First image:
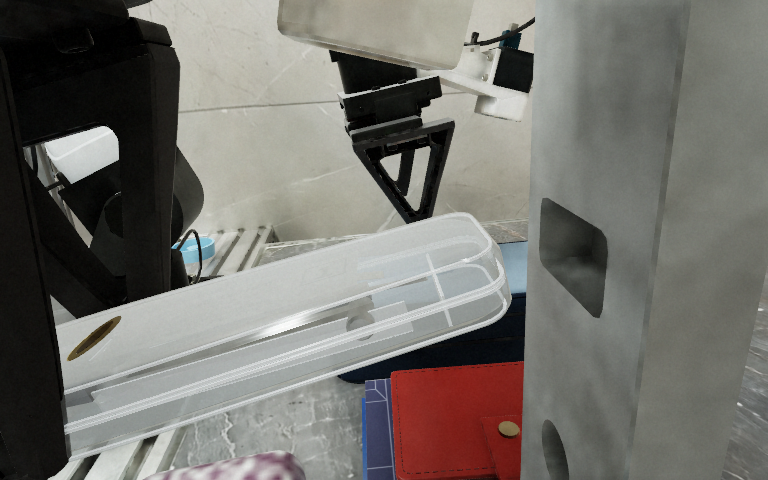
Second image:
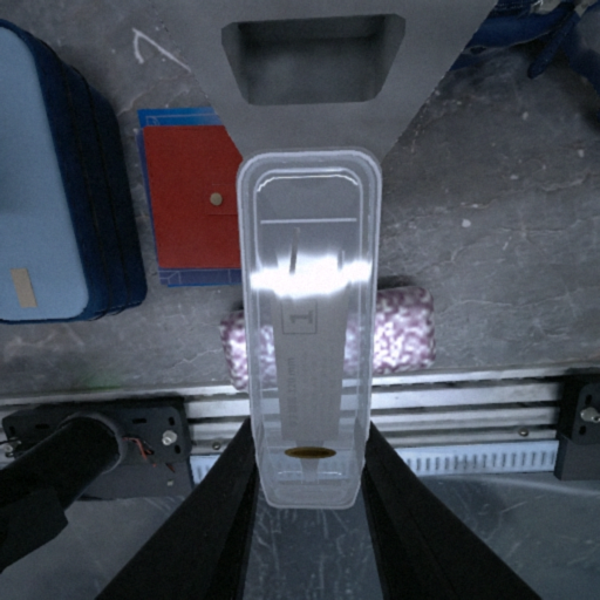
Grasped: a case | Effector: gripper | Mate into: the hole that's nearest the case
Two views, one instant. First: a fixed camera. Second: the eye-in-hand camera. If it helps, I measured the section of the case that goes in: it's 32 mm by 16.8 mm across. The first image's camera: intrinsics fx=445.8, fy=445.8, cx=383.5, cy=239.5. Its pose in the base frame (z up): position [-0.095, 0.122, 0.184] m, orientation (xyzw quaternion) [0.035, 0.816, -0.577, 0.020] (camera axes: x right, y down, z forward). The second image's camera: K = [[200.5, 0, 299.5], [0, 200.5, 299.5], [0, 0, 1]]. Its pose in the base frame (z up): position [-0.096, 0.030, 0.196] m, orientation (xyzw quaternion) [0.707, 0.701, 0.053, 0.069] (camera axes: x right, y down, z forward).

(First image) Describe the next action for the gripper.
Tilt the case's rear end 12° toward the top of the picture and 5° nearer to the camera, pivoting on its leading end. Move the case 0.6 mm nearer to the camera. Then slide it straight in.
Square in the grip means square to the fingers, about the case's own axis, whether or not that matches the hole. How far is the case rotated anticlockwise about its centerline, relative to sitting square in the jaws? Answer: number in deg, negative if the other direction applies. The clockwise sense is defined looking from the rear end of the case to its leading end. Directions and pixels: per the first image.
1
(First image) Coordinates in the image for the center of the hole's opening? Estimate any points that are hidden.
[567, 250]
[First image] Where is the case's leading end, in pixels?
[493, 254]
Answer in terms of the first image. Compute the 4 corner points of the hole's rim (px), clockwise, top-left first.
[541, 193], [609, 235], [601, 324], [538, 261]
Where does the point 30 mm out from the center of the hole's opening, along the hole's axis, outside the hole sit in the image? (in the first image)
[431, 261]
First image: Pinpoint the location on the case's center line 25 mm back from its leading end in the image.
[385, 286]
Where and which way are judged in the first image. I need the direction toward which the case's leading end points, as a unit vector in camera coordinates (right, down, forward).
[0.96, -0.29, -0.06]
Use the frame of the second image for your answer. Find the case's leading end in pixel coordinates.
[307, 155]
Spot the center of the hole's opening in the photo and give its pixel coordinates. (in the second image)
[311, 70]
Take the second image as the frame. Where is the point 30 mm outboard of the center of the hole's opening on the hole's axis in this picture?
[311, 219]
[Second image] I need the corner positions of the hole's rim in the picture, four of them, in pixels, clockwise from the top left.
[213, 23], [414, 12], [376, 101], [245, 106]
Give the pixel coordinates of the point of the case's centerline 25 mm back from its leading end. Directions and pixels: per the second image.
[308, 265]
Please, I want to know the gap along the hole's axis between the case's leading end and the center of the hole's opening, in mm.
16.2
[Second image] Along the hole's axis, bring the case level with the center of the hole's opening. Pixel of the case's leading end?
[307, 69]
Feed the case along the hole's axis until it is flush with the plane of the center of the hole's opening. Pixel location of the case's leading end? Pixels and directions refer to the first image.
[565, 249]
